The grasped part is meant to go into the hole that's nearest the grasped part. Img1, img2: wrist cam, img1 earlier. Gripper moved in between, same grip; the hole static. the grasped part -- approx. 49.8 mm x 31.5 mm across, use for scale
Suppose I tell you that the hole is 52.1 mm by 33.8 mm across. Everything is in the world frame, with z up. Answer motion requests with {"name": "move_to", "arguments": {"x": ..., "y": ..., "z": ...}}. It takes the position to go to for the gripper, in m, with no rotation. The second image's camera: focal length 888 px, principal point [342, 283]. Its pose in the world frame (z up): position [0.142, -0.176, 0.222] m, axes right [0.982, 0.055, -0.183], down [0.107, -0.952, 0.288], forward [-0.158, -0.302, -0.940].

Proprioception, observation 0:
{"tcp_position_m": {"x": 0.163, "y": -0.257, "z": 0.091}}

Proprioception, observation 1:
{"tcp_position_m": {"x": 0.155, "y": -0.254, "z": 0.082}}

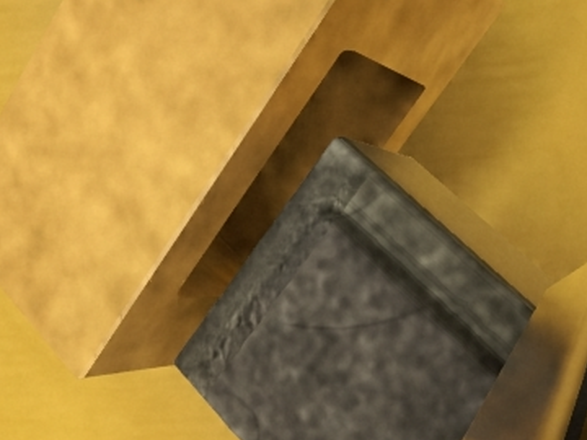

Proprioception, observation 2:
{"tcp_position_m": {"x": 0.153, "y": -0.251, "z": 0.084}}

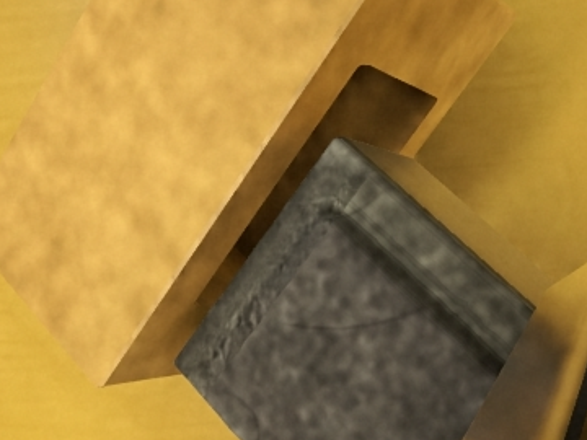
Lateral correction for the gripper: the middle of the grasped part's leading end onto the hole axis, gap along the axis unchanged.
{"name": "move_to", "arguments": {"x": 0.160, "y": -0.244, "z": 0.078}}
